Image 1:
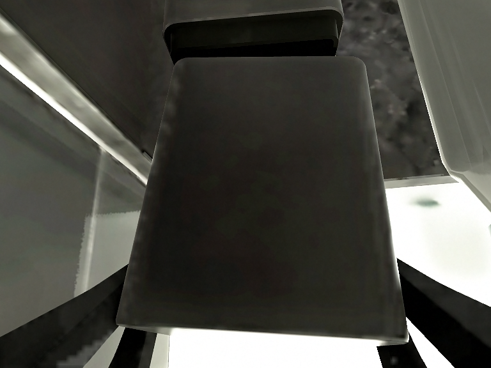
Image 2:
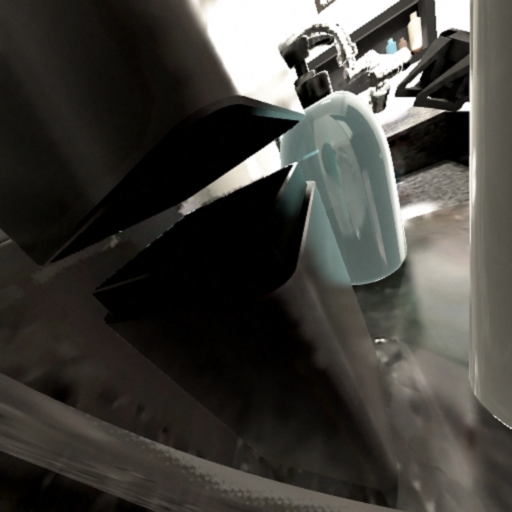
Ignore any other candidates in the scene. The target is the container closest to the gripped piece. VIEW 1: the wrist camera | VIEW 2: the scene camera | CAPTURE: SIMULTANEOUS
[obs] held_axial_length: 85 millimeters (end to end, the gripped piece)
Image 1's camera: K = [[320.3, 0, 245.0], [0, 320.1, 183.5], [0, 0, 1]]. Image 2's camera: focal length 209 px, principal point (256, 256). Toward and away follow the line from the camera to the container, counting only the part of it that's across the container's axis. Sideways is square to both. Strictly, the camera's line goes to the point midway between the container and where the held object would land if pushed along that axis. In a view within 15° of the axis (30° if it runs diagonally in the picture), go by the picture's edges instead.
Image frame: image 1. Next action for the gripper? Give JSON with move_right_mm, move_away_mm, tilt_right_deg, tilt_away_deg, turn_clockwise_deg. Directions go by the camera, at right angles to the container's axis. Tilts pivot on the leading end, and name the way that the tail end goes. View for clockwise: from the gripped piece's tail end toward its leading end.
{"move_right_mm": -4.1, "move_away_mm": -1.4, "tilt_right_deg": 5, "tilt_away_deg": 6, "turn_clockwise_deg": 0}
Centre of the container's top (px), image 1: (256, 94)
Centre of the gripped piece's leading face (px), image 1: (267, 119)
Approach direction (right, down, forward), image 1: [-0.03, -0.93, 0.37]
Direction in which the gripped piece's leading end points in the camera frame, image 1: [0.06, -0.88, 0.46]
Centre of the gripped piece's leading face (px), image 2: (190, 184)
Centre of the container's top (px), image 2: (204, 220)
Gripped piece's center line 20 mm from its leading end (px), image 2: (147, 117)
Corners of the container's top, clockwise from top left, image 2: (85, 296), (189, 211), (298, 160), (253, 246)
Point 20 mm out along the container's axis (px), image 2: (167, 163)
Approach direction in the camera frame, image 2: [0.45, 0.78, 0.43]
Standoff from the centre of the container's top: 12 mm
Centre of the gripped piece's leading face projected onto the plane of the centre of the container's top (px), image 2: (211, 218)
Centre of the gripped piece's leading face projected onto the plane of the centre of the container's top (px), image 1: (265, 96)
